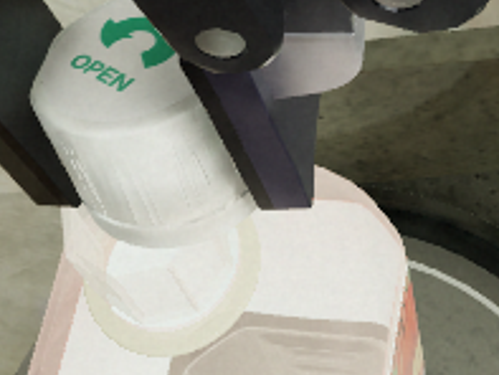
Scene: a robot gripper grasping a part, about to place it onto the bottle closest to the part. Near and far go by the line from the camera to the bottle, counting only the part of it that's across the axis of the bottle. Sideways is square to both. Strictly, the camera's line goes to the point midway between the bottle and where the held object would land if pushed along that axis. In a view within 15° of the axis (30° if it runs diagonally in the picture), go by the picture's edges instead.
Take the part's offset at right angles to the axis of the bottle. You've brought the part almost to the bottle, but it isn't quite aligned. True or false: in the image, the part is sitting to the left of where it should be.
False

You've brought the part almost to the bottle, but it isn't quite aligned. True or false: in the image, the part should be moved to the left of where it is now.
True

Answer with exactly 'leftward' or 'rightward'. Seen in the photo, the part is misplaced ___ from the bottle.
rightward

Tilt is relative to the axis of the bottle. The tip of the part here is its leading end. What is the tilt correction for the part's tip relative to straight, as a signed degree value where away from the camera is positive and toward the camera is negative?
+12°

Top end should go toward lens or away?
toward
